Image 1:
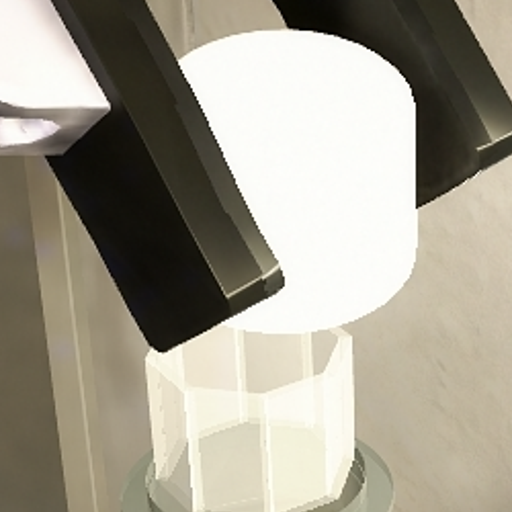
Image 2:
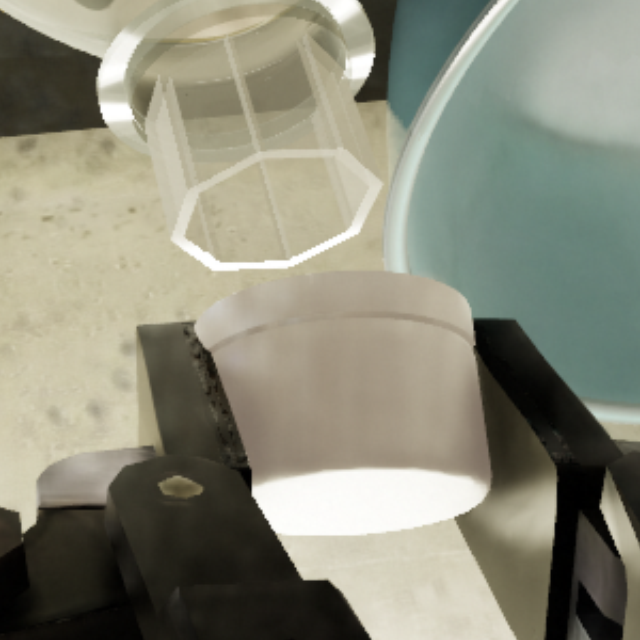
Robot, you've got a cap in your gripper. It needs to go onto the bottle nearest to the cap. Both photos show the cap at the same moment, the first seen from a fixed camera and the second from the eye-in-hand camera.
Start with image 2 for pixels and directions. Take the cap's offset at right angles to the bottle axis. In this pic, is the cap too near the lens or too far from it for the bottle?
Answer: Too far

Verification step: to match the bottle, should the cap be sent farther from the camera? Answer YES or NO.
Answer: NO

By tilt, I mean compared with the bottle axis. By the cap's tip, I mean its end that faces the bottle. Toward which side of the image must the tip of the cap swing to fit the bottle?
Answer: Left

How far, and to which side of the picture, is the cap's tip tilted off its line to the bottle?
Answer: 9.5° to the right

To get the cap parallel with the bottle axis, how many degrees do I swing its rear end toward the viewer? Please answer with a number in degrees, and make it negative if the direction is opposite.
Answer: 7.0

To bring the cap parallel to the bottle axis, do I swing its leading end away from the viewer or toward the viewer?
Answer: away
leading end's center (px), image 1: (285, 248)
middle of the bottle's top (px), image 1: (248, 346)
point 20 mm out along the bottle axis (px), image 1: (240, 188)
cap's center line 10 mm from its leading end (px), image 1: (282, 175)
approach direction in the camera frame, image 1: [0.00, 0.84, 0.55]
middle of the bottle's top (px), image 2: (275, 212)
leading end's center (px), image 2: (329, 323)
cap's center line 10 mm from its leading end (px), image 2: (339, 412)
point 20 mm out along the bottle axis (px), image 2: (321, 369)
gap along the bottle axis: 12.8 mm
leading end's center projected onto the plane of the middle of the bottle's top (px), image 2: (300, 225)
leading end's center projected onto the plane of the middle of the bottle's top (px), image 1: (288, 347)
